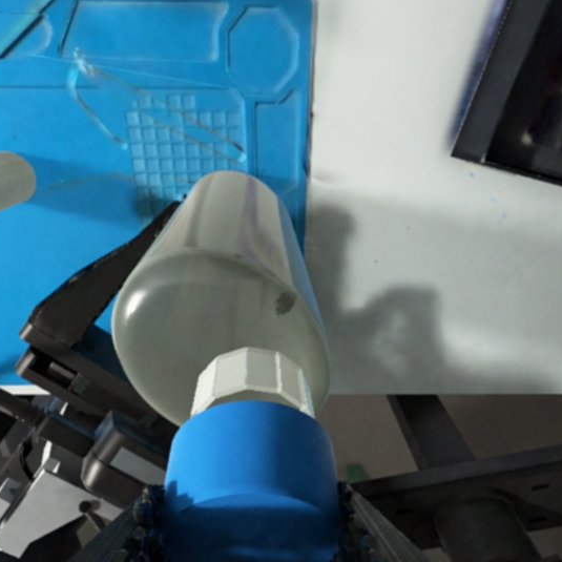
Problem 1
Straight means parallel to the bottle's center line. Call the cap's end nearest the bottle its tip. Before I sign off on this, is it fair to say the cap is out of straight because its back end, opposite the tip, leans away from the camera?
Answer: Yes

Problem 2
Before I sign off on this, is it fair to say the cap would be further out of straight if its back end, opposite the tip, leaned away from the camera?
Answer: Yes
